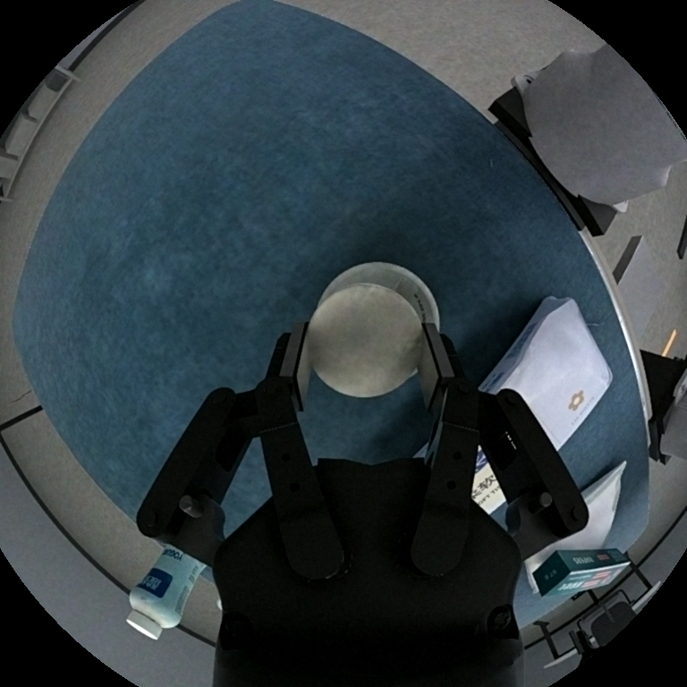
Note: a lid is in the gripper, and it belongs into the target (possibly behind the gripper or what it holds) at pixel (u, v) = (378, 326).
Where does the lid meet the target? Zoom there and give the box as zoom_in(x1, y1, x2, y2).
zoom_in(250, 240, 480, 470)
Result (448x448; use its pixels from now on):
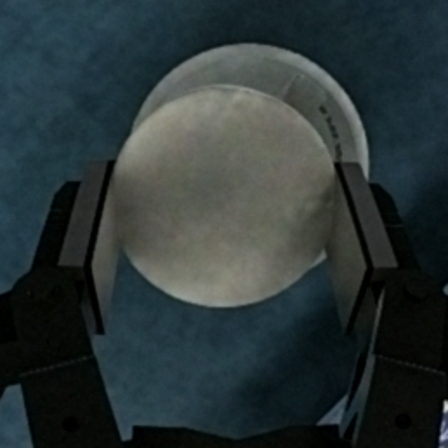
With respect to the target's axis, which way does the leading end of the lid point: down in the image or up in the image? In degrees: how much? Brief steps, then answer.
Leading end at [221, 183]
10 mm back along its center line: [223, 194]
If it were straight, that would be at [222, 189]
The difference has a component of 4.5 px down in the image
At about 3.97 px/mm, that's 4.5 / 3.97 = 1.1 mm
Its rear end leans asin(1.1 / 10) = 6° that way, so its leading end points up in the image
=> 6° up
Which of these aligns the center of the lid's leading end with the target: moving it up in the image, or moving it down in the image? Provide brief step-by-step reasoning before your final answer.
Leading end at [221, 183], target at [250, 169]
Gap along the axis ≈ 14.8 mm
Pushed straight in, it lands at [220, 176]
Its miss has a component of 7.4 px down in the image
Scale that way ≈ 3.38 px/mm
Offset = 7.4 / 3.38 = 2.2 mm
=> Up
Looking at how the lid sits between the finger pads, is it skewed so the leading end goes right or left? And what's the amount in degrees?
0°
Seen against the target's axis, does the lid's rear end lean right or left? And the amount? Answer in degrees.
1° right
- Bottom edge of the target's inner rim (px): [247, 279]
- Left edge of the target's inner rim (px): [135, 168]
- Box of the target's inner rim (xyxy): [137, 54, 359, 277]
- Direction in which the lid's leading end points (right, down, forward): [0.03, -0.29, 0.96]
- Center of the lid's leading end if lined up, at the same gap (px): [254, 175]
